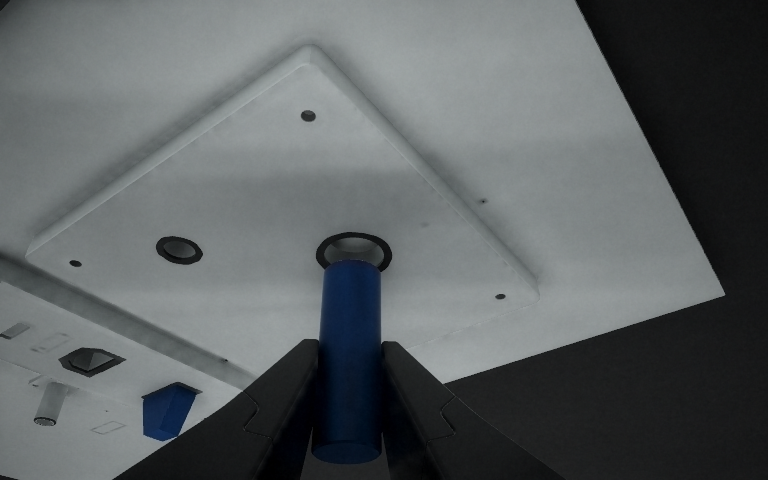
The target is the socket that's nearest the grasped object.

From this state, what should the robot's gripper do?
It's lined up and straight, so slide it straight in.

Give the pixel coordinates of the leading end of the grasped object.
(352, 274)

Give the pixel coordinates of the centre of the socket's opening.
(354, 256)

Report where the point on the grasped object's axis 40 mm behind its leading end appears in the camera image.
(348, 413)

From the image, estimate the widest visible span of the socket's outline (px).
60 px

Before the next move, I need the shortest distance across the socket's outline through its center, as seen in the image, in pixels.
36 px

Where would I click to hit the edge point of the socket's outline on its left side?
(324, 255)

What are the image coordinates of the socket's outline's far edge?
(353, 273)

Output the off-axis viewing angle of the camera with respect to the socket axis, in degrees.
53.0°

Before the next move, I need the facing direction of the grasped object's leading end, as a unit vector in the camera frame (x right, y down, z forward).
[-0.01, -0.79, 0.61]

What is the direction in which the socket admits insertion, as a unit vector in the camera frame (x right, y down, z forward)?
[-0.01, -0.78, 0.62]

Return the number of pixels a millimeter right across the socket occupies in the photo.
3.5

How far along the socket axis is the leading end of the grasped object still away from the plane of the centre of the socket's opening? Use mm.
6.4 mm

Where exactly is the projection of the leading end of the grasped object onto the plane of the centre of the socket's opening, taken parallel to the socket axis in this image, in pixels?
(352, 256)

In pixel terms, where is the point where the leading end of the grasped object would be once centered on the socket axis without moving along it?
(353, 274)

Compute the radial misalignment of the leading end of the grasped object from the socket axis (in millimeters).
0.4 mm
